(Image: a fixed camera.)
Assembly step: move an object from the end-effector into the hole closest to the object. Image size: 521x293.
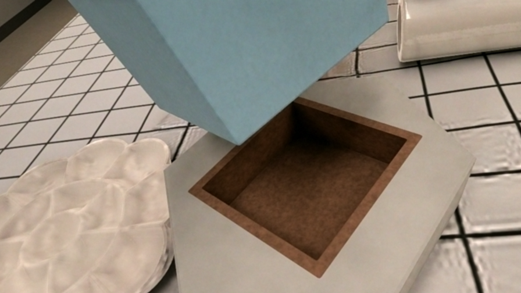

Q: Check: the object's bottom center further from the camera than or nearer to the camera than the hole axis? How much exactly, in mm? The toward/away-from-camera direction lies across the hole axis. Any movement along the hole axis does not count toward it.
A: further, 13.7 mm

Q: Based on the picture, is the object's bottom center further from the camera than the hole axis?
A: yes

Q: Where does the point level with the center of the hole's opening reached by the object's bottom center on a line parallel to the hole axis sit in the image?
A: (291,147)

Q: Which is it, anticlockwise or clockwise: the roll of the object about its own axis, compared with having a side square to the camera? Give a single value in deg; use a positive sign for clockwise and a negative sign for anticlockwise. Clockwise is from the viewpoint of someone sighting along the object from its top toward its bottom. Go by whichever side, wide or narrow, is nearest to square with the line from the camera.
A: -27

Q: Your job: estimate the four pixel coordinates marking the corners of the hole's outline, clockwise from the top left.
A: (200,188), (292,101), (407,139), (317,261)

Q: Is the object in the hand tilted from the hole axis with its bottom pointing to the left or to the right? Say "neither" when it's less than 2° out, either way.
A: right

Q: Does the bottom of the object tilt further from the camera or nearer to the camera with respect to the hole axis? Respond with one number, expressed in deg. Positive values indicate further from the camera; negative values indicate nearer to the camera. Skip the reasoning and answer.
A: -10

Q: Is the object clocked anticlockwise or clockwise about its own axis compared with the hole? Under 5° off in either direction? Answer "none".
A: clockwise

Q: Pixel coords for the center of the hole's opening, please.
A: (302,164)

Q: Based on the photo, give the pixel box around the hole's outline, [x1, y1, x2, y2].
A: [200, 101, 407, 261]

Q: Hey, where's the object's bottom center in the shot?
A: (262,70)
